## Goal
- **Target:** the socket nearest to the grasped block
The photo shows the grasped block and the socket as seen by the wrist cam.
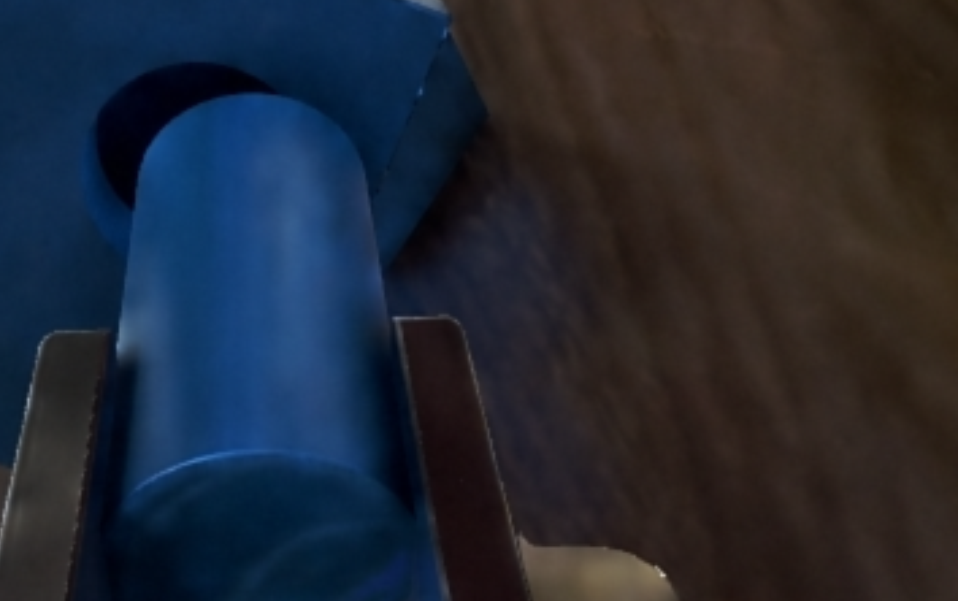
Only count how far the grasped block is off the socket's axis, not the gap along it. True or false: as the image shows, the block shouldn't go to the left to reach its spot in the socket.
False
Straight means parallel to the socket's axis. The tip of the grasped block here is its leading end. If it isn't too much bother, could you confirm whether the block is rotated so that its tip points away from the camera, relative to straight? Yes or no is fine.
No
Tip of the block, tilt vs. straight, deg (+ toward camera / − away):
13.5°
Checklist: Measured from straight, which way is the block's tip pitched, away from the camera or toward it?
The tip is pitched 13.5° toward the camera.
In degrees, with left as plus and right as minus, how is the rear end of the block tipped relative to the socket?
-1.6°
